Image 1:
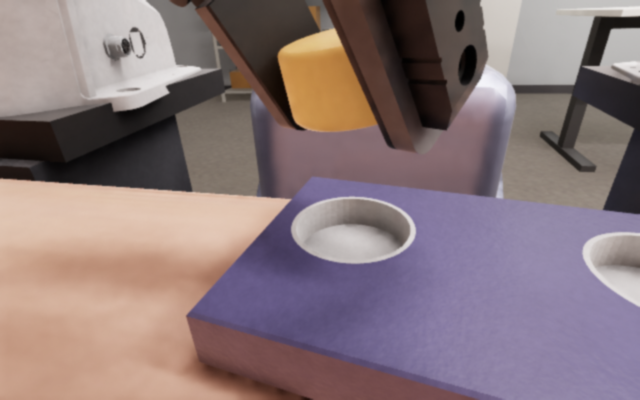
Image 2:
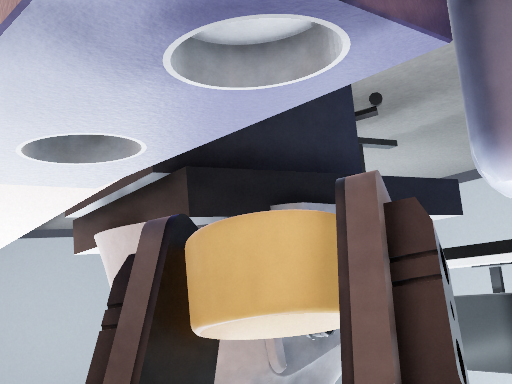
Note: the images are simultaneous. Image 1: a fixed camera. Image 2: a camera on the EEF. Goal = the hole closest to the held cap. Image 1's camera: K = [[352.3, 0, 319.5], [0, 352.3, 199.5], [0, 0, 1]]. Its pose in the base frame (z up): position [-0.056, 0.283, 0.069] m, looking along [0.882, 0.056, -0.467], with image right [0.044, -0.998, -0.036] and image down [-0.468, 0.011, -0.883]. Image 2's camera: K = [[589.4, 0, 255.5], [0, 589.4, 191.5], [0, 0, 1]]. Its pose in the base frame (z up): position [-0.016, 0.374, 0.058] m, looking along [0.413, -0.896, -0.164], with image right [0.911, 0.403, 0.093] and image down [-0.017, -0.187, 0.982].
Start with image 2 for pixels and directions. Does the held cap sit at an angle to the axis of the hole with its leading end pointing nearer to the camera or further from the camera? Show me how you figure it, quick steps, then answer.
If it were straight, the held cap would be seen about 85° from end-on
It's seen about 74° from end-on
Its tail end leans 85 - 74 = 11° nearer to the camera, so its leading end points further from the camera
Answer: further
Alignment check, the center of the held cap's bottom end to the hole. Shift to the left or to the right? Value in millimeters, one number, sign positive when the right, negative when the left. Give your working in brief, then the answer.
Leading end at [270, 236], hole at [256, 57]
Gap along the axis ≈ 33.7 mm
Pushed straight in, it lands at [253, 59]
Its miss has a component of 3.3 px to the left
Scale that way ≈ 5.29 px/mm
Offset = 3.3 / 5.29 = 0.6 mm
Answer: +0.6
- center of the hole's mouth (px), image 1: [352, 225]
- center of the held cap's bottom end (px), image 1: [356, 106]
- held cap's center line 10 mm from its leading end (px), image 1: [349, 64]
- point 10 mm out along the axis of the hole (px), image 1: [352, 193]
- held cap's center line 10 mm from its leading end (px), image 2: [276, 291]
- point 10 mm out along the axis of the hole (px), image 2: [261, 108]
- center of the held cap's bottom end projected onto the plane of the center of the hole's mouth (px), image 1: [355, 225]
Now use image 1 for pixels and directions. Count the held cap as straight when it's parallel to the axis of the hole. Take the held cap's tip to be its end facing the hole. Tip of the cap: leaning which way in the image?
Right
